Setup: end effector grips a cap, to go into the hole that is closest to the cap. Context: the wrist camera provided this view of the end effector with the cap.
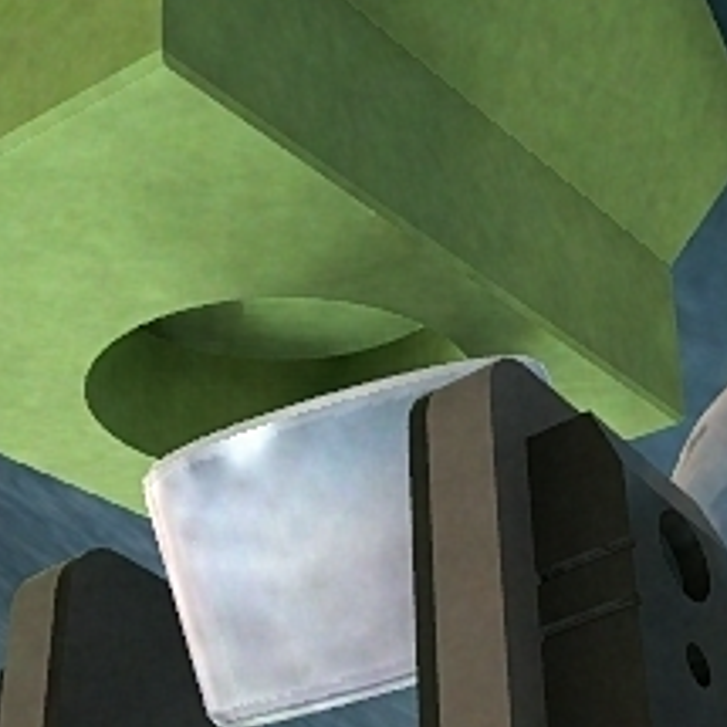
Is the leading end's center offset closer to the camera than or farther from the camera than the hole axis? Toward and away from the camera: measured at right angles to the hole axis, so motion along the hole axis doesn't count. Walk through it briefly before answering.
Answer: Leading end at (340, 414), hole at (282, 397)
Gap along the axis ≈ 8.7 mm
Pushed straight in, it lands at (338, 317)
Its miss has a component of 78.8 px closer to the camera
Scale that way ≈ 5.67 px/mm
Offset = 78.8 / 5.67 = 13.9 mm
=> Closer
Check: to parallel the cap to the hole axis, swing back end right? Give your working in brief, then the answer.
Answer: Leading end at (340, 414)
20 mm back along its center line: (410, 657)
If it were straight, that would be at (345, 653)
The difference has a component of 68.1 px right
At about 12.98 px/mm, that's 68.1 / 12.98 = 5.2 mm
Its back end leans asin(5.2 / 20) = 15° that way, so its leading end points left
=> No
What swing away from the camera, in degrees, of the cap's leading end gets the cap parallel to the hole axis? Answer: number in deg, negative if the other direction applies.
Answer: 20
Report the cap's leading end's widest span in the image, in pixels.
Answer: 419 px
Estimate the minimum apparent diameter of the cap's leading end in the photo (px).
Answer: 47 px
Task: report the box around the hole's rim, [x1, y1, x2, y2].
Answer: [84, 297, 476, 478]
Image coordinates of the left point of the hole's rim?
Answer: (85, 399)
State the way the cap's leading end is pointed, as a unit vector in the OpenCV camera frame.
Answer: [-0.28, -0.96, 0.02]
